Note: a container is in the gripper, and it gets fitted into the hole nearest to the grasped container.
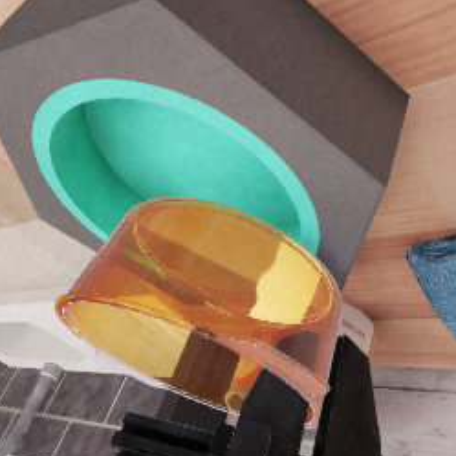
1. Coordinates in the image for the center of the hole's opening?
[174, 208]
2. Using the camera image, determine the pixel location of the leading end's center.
[234, 267]
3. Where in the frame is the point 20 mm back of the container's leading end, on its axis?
[211, 317]
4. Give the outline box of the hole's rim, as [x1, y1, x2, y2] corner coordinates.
[49, 98, 300, 283]
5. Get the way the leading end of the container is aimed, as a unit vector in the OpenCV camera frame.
[0.36, -0.84, 0.40]
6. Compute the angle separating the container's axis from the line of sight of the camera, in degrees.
64.9
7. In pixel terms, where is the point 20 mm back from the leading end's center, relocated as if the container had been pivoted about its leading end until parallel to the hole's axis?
[213, 316]
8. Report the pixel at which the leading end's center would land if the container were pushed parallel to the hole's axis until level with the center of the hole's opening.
[237, 258]
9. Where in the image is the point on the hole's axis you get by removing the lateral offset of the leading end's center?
[169, 217]
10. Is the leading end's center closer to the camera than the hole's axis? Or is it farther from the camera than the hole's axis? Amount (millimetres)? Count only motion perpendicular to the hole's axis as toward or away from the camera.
11.5 mm farther
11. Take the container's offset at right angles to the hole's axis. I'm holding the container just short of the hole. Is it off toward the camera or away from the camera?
It's off away from the camera.
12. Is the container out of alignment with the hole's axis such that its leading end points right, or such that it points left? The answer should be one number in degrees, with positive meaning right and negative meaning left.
1.5
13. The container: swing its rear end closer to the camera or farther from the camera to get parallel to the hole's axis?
closer
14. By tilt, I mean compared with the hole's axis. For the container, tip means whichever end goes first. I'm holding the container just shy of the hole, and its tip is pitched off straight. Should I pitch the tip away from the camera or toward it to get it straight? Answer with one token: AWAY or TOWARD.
AWAY
